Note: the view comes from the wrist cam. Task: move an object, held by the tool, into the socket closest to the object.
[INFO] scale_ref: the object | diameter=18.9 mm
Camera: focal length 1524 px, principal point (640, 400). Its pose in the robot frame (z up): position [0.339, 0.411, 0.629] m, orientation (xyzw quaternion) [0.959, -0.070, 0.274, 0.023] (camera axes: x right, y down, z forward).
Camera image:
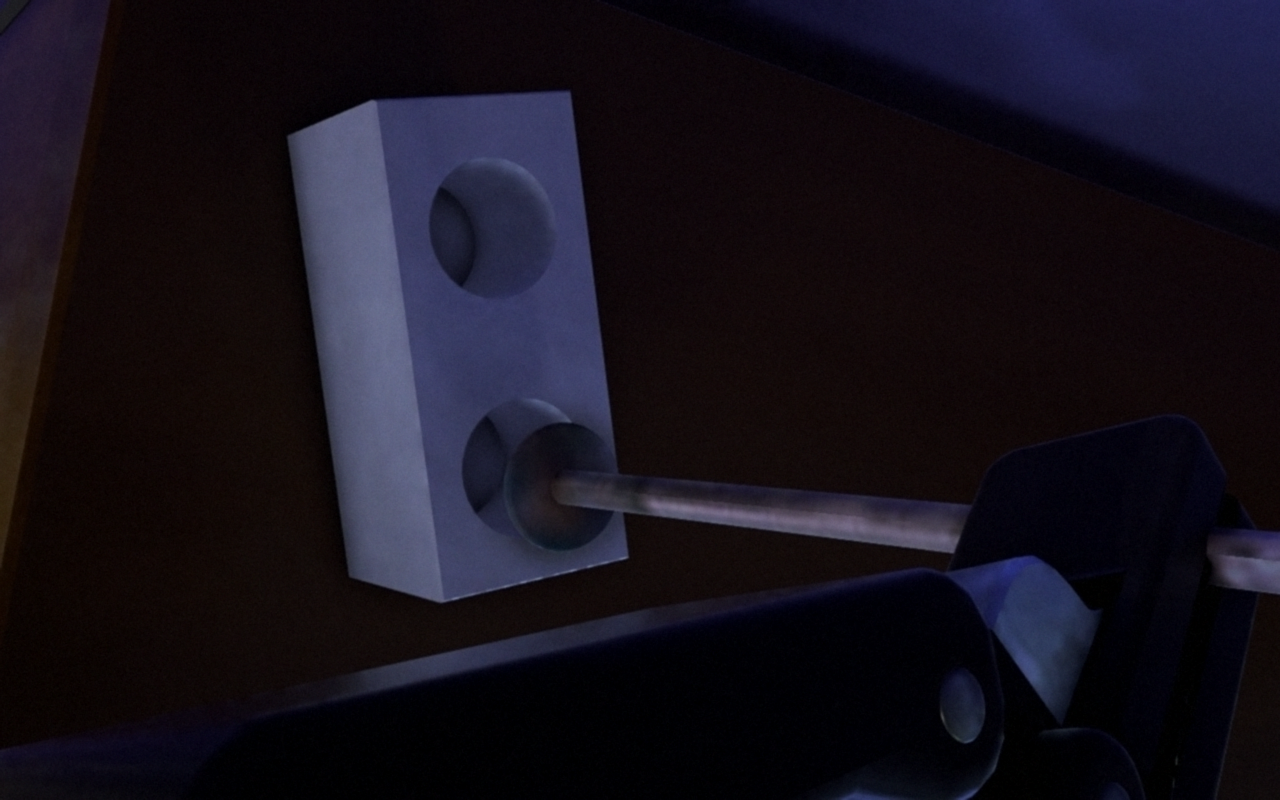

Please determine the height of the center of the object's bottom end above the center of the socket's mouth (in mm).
8.8 mm
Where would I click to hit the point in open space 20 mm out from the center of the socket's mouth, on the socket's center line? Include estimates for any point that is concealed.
(591, 474)
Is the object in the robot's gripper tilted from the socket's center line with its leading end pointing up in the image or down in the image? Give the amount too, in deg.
0°
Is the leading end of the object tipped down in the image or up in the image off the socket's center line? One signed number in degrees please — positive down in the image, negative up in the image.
0
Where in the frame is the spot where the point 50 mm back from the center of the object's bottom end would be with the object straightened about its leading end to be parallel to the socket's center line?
(761, 509)
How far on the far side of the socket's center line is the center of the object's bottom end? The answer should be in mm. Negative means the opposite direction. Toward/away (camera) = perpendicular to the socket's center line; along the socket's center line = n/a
1.3
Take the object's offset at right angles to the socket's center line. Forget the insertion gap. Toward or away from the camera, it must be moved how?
Toward the camera
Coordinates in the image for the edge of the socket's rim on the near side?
(462, 461)
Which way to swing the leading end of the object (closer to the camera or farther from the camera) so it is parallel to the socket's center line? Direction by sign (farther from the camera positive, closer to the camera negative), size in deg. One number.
1
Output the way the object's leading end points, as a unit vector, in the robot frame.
[-0.02, 0.00, -1.00]
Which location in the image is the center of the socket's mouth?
(525, 468)
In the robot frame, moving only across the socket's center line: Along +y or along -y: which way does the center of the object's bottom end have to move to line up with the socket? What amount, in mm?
+y, 2.4 mm
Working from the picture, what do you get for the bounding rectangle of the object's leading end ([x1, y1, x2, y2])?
[502, 422, 613, 550]
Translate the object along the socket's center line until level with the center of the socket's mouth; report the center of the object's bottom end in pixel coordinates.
(531, 483)
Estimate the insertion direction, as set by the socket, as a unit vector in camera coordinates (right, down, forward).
[-0.53, -0.01, 0.85]
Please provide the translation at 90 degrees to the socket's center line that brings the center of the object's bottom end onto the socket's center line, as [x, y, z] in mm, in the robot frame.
[-0.7, 2.4, 0.0]
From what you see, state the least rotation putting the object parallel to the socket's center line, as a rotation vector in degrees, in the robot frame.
[0, -1, 0]
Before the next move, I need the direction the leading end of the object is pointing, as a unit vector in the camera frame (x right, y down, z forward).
[-0.55, -0.01, 0.84]
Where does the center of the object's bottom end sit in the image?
(559, 486)
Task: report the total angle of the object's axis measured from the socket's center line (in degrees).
1°
